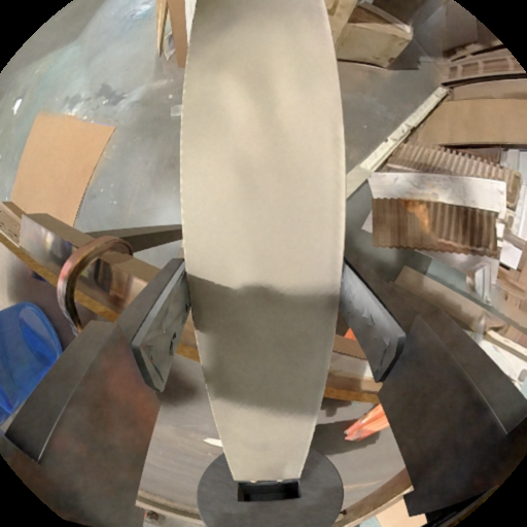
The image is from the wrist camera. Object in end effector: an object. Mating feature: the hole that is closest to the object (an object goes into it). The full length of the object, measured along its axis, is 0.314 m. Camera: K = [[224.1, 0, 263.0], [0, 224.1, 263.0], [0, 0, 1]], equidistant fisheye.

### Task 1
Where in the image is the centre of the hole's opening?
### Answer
(268, 491)
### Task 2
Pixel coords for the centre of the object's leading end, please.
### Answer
(266, 478)
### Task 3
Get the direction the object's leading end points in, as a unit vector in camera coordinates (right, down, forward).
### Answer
[0.01, 0.96, 0.26]
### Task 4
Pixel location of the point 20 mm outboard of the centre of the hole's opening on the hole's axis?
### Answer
(266, 483)
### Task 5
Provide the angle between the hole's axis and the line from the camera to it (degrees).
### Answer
21°
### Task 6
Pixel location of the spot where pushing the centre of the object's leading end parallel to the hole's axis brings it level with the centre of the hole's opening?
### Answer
(268, 486)
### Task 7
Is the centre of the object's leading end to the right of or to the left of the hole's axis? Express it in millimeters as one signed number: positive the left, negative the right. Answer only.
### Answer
-1
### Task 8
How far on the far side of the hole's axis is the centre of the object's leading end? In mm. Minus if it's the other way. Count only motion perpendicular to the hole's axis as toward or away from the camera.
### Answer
5
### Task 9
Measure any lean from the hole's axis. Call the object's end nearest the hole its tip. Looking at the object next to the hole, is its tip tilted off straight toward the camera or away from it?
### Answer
Its tip is tilted off away from the camera.
